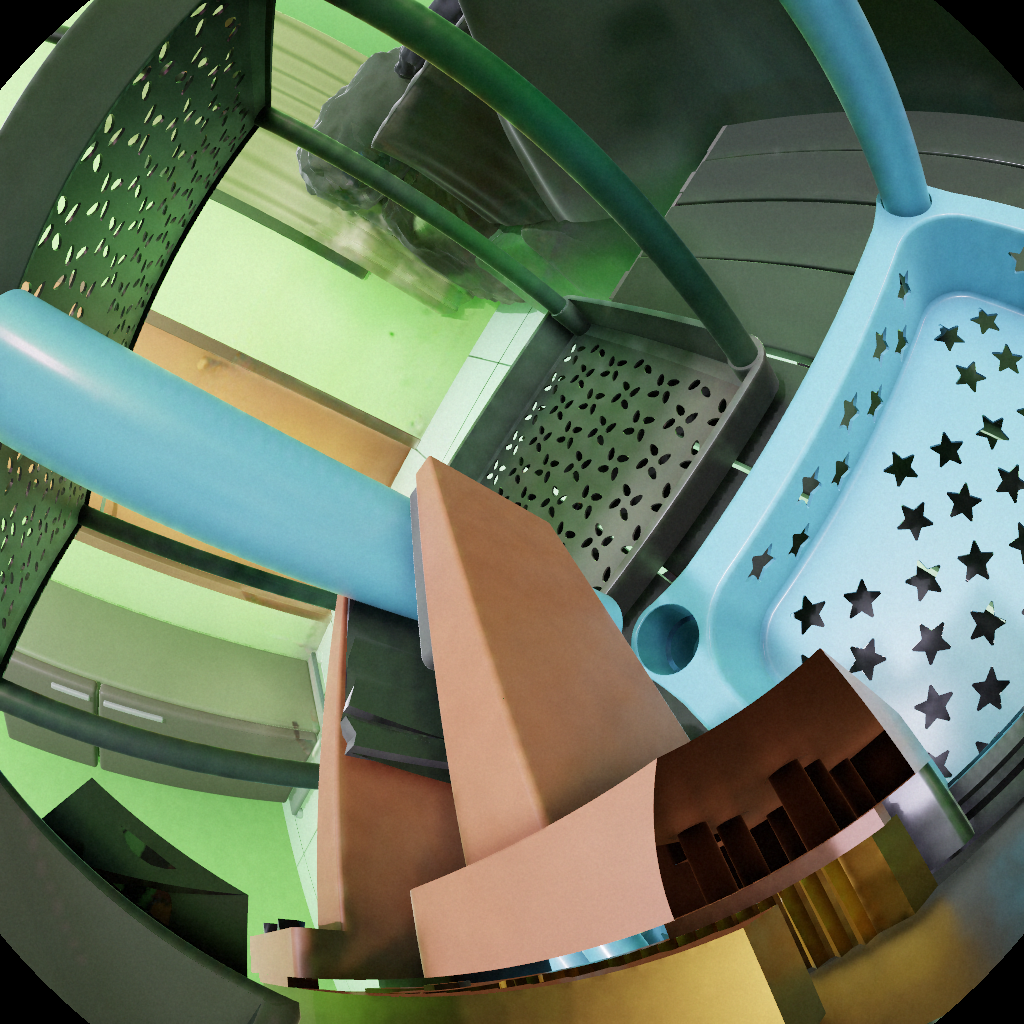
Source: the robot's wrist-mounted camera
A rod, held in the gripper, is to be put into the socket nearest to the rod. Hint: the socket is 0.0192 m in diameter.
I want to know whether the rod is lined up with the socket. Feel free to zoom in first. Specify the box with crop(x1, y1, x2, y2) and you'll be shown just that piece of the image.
crop(280, 380, 730, 830)
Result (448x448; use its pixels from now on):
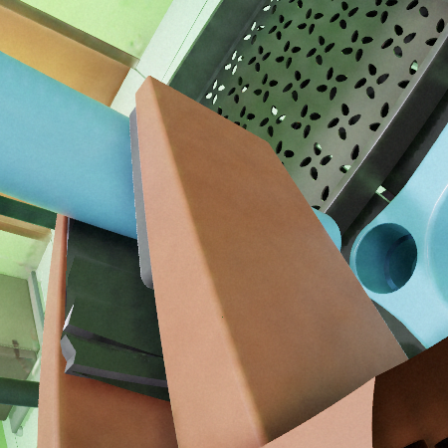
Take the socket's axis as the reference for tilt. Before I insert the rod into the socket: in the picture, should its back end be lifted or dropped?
Dropped
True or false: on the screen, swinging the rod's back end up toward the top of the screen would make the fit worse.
True
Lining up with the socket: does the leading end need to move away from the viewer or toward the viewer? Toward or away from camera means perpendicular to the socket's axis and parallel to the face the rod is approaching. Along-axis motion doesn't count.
Toward
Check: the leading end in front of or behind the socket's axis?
Behind
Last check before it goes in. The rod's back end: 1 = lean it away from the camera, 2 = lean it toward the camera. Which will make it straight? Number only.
2
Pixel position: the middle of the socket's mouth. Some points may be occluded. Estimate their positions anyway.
(384, 258)
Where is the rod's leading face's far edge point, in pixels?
(288, 242)
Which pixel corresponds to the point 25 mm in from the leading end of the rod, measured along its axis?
(235, 220)
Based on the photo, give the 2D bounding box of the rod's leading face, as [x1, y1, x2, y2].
[286, 213, 344, 285]
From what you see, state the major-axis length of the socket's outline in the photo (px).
72
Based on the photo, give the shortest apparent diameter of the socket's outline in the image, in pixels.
61
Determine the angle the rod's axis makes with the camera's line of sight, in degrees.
42
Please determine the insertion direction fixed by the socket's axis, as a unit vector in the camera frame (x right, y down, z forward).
[0.73, 0.34, 0.60]
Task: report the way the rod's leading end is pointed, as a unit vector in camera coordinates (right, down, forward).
[0.75, 0.39, 0.54]
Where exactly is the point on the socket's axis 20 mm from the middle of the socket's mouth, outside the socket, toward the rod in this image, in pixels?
(344, 247)
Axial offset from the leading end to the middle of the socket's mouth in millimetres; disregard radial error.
24.2 mm
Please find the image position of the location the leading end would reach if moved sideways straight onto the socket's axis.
(334, 244)
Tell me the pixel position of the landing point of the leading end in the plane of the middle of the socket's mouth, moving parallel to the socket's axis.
(365, 261)
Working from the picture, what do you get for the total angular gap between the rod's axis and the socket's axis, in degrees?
5
